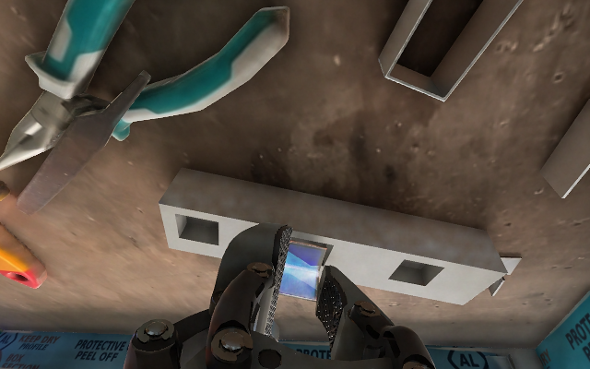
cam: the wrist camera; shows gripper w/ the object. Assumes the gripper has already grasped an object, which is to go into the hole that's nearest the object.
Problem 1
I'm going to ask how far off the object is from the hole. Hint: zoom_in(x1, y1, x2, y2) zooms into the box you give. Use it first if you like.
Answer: zoom_in(240, 190, 380, 330)
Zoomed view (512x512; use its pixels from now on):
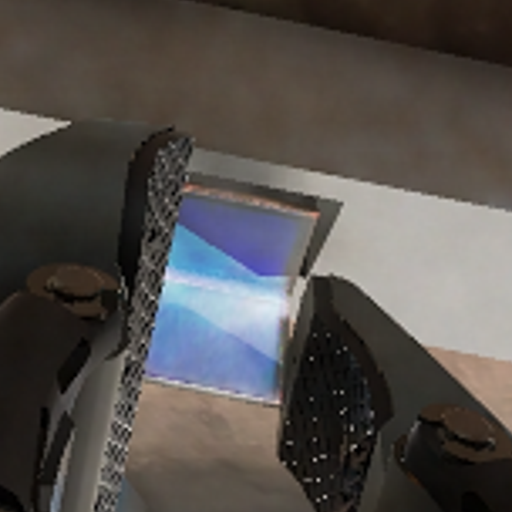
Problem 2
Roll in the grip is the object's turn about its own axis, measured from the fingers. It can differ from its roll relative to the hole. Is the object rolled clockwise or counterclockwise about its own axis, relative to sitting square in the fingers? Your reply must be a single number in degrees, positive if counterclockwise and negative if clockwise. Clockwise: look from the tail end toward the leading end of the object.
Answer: 0.0
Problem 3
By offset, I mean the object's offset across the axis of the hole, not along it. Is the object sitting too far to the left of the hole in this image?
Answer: Yes
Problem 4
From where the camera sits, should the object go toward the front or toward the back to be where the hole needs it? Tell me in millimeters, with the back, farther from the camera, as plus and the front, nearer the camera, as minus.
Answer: +7.6 mm
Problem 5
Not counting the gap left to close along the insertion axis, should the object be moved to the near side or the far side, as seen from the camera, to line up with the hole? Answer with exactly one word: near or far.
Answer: far
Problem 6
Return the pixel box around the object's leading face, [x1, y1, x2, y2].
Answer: [150, 177, 318, 303]
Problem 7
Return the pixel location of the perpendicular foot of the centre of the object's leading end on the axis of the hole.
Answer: x=247, y=273
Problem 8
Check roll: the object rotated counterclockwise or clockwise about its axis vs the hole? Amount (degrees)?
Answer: Counterclockwise, 0.6 degrees
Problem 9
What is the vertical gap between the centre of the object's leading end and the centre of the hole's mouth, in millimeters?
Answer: 8.1 mm
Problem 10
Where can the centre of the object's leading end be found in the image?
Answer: x=231, y=242
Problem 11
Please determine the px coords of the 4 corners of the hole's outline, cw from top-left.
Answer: x=189, y=170, x=344, y=201, x=307, y=278, x=166, y=251
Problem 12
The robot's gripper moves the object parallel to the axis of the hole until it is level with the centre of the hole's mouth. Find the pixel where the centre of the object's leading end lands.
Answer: x=236, y=197
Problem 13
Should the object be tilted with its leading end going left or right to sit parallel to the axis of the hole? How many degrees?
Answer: Right, 1.0 degrees
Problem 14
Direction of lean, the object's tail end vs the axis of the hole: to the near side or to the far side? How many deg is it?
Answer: Near side, 13.2 degrees
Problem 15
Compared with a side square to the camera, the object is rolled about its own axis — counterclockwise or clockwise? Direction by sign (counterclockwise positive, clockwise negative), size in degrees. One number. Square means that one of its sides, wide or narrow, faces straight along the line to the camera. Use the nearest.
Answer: -8.6
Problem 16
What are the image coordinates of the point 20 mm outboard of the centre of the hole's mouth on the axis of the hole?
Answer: x=241, y=346
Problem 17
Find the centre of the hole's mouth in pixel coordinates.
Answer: x=251, y=227
